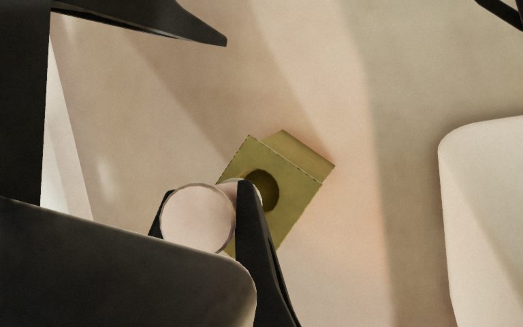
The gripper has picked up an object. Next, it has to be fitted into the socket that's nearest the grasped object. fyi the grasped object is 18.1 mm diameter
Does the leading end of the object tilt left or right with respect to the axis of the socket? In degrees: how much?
0 degrees

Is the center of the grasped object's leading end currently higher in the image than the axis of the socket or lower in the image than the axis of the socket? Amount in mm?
2.5 mm lower

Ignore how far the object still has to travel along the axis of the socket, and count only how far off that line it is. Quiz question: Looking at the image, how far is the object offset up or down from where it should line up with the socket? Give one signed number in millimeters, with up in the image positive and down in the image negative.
-2.5 mm

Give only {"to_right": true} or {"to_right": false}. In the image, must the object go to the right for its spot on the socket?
{"to_right": true}

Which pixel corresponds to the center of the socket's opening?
(254, 192)

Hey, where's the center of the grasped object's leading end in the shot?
(236, 203)

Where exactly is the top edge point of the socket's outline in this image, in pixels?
(254, 168)

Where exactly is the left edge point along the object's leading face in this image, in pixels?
(211, 203)

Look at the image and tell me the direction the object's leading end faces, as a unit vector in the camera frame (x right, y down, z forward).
[0.13, 0.01, 0.99]

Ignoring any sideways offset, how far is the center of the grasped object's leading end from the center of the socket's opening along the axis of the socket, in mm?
Hard to tell when looking along the axis: about 24 to 44 mm. A look from the side would settle it.

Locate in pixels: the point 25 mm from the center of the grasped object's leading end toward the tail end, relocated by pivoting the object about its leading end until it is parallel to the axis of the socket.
(221, 209)

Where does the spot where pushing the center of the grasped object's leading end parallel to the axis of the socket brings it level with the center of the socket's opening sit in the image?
(249, 199)

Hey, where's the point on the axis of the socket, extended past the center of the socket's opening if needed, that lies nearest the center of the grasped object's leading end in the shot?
(242, 196)

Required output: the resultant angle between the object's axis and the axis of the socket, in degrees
1
